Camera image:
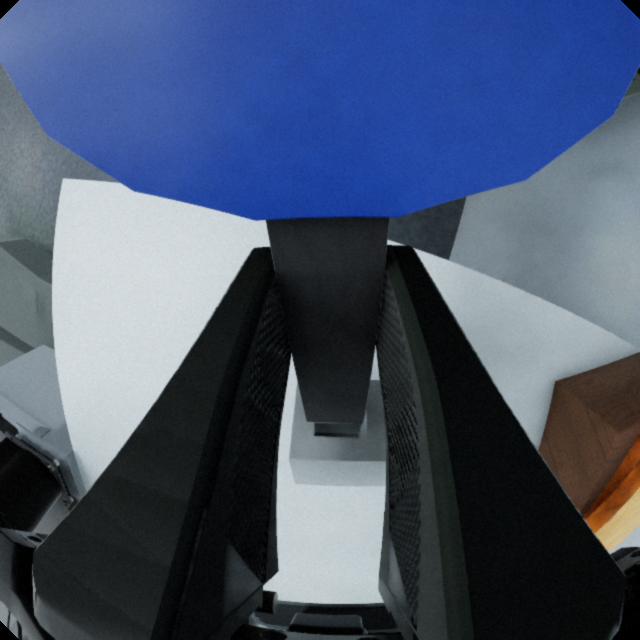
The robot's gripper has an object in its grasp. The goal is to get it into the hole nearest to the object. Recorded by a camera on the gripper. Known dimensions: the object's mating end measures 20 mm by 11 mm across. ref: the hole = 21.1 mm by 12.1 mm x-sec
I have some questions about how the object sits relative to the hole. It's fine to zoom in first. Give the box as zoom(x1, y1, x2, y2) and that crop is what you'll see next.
zoom(260, 280, 450, 470)
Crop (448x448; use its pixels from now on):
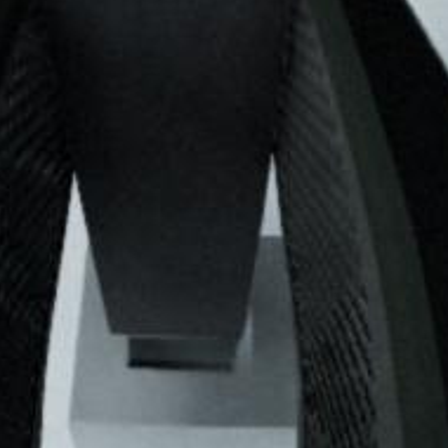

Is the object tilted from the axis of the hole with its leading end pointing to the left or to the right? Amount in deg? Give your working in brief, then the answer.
Leading end at (178, 324)
50 mm back along its center line: (172, 119)
If it were straight, that would be at (207, 115)
The difference has a component of 34.3 px to the left
At about 9.6 px/mm, that's 34.3 / 9.6 = 3.6 mm
Its rear end leans asin(3.6 / 50) = 4° that way, so its leading end points to the right
Answer: Right, 4°

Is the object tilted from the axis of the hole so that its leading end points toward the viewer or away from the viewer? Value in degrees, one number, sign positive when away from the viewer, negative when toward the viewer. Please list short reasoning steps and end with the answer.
If it were straight, the object would be seen about 26° from end-on
It's seen about 25° from end-on
Its rear end leans 26 - 25 = 1° toward the viewer, so its leading end points away from the viewer
Answer: 1

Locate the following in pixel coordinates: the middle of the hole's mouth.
(190, 337)

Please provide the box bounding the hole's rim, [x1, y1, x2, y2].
[125, 303, 253, 372]

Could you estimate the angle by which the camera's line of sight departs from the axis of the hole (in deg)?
25°

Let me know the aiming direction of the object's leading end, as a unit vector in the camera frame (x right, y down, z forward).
[0.06, 0.68, 0.73]

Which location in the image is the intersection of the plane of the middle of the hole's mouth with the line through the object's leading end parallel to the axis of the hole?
(176, 339)
